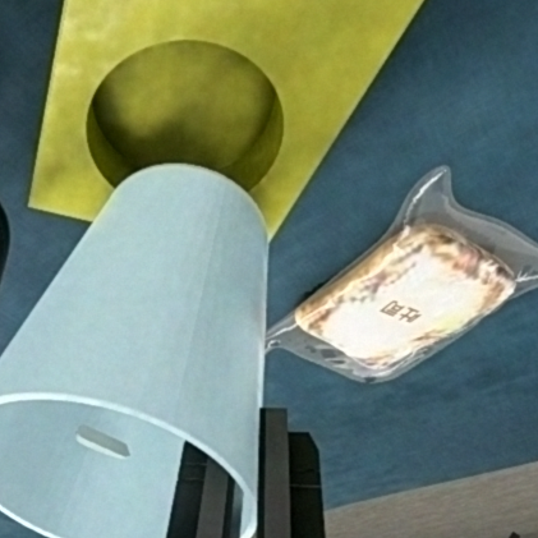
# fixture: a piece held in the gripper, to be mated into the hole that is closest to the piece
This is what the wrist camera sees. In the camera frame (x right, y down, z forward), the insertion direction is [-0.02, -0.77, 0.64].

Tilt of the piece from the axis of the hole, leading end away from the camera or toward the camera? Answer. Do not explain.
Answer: Away
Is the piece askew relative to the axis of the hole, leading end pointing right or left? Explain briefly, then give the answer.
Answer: Leading end at (184, 237)
50 mm back along its center line: (153, 332)
If it were straight, that would be at (189, 346)
The difference has a component of 34.4 px left
At about 3.17 px/mm, that's 34.4 / 3.17 = 10.9 mm
Its back end leans asin(10.9 / 50) = 13° that way, so its leading end points right
=> Right
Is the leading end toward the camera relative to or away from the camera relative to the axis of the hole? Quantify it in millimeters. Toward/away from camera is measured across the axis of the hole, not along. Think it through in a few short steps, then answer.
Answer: Leading end at (184, 237), hole at (185, 138)
Gap along the axis ≈ 11.4 mm
Pushed straight in, it lands at (184, 217)
Its miss has a component of 78.9 px away from the camera
Scale that way ≈ 2.21 px/mm
Offset = 78.9 / 2.21 = 35.7 mm
=> Away, 35.7 mm
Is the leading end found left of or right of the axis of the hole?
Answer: Left
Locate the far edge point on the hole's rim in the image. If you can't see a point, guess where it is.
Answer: (188, 212)
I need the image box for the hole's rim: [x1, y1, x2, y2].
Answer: [85, 40, 283, 212]
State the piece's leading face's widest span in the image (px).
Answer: 167 px
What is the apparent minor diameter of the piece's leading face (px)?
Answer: 133 px
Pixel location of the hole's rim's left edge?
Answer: (87, 142)
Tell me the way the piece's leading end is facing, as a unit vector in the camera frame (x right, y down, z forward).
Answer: [0.20, -0.67, 0.71]
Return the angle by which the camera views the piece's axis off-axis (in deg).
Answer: 38°
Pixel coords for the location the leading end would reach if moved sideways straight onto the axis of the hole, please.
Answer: (186, 158)
